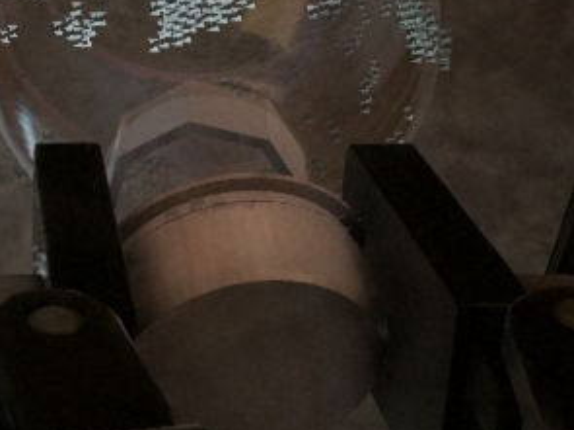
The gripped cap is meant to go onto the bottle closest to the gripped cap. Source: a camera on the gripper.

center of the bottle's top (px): (202, 213)
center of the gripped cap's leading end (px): (225, 277)
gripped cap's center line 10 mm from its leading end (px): (246, 347)
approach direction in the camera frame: [0.15, -0.45, 0.88]
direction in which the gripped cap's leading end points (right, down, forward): [-0.06, -0.62, 0.79]
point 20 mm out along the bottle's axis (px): (203, 308)
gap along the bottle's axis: 0.0213 m
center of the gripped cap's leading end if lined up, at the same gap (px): (203, 315)
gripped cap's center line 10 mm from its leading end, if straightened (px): (227, 332)
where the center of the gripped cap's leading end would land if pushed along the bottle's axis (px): (222, 177)

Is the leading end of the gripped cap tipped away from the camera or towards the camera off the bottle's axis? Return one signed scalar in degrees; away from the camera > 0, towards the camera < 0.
-12

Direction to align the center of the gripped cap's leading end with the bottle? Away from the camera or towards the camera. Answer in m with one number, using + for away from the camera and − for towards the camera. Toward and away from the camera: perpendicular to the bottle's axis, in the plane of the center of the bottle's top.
0.0049

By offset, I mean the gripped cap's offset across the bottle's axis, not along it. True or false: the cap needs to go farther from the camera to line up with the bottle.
True

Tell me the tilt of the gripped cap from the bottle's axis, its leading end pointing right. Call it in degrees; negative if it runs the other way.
-11

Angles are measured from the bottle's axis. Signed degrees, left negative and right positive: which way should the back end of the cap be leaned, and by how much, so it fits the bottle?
-11°
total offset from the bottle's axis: 0.0055 m
